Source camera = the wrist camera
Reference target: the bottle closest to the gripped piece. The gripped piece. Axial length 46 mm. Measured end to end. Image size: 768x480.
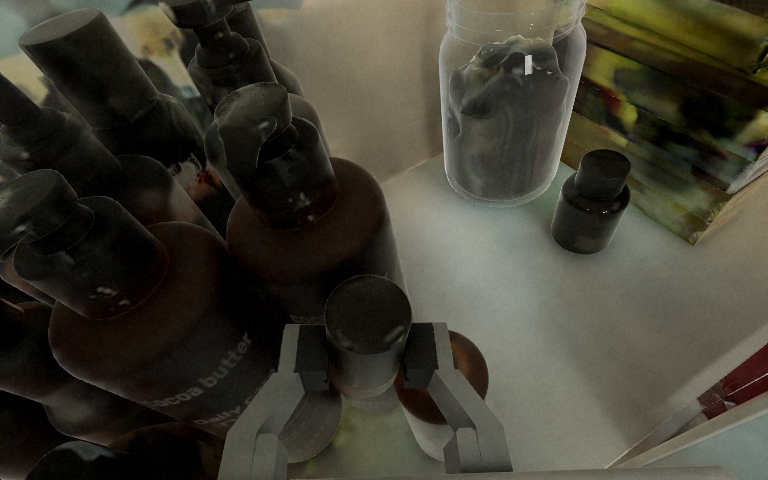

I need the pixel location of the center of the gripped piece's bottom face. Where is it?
(364, 363)
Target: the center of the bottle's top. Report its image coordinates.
(438, 367)
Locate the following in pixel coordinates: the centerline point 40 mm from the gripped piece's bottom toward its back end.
(367, 319)
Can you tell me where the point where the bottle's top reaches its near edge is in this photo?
(451, 397)
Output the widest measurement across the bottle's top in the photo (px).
63 px
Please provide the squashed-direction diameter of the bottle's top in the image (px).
61 px
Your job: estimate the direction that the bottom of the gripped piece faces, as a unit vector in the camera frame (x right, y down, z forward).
[-0.07, 0.60, 0.79]
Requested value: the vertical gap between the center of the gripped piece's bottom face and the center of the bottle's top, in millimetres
19.1 mm
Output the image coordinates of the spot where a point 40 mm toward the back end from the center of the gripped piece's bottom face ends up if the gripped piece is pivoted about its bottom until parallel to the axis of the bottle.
(338, 317)
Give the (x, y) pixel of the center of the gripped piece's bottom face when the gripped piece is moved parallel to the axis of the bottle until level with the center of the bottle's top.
(373, 378)
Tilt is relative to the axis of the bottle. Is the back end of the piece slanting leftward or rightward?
It slants rightward.
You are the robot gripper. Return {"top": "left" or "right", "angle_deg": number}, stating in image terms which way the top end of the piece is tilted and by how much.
{"top": "right", "angle_deg": 12.4}
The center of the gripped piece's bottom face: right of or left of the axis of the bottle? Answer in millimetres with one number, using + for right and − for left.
-28.3
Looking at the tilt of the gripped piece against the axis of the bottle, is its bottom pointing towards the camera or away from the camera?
Away
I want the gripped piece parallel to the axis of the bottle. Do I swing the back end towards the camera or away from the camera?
Away
